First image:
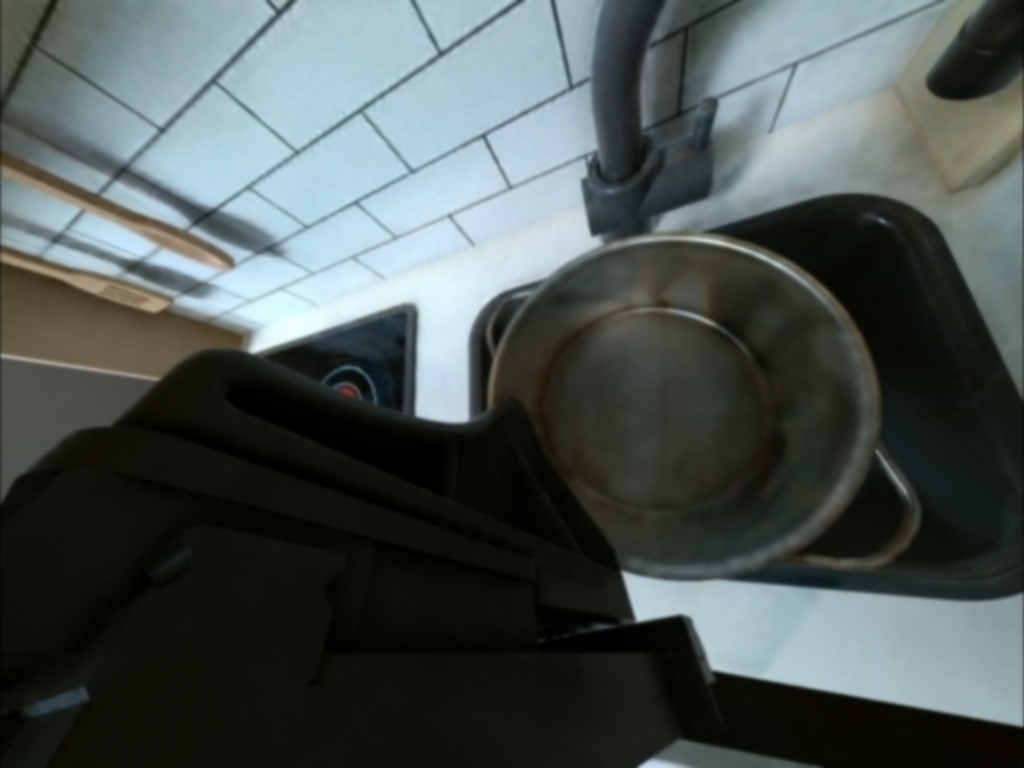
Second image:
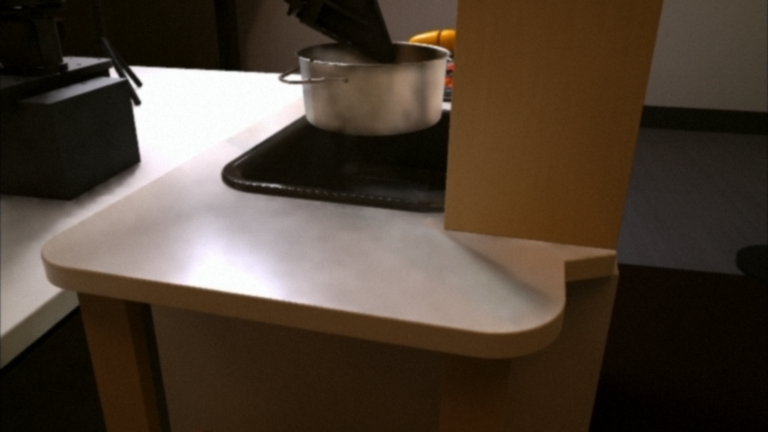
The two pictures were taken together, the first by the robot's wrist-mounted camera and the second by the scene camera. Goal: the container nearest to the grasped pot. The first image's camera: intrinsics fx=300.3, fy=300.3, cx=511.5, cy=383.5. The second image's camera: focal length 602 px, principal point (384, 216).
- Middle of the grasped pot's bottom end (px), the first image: (641, 406)
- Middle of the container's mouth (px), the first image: (658, 391)
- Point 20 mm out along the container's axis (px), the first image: (658, 384)
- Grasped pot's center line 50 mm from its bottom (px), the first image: (637, 389)
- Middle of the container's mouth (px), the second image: (381, 140)
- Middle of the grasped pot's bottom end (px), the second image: (373, 118)
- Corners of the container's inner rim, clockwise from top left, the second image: (218, 176), (332, 102), (496, 114), (463, 203)
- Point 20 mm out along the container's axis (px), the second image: (381, 115)
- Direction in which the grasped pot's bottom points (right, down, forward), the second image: [0.00, 0.92, 0.40]
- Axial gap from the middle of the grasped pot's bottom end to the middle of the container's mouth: 14.9 mm
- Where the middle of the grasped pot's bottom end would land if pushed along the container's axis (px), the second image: (373, 136)
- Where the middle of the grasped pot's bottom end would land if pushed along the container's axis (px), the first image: (642, 410)
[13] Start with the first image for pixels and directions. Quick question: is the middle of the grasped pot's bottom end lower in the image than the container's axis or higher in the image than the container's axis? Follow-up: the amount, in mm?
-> Lower, 9.8 mm
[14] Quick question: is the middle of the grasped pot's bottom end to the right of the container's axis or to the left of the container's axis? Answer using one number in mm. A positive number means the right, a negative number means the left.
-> -9.0
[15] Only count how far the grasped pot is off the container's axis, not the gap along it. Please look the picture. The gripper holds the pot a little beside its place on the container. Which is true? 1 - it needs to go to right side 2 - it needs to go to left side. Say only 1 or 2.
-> 1
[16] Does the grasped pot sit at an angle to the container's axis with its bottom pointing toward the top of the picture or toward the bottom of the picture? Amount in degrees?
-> Up, 1 degree
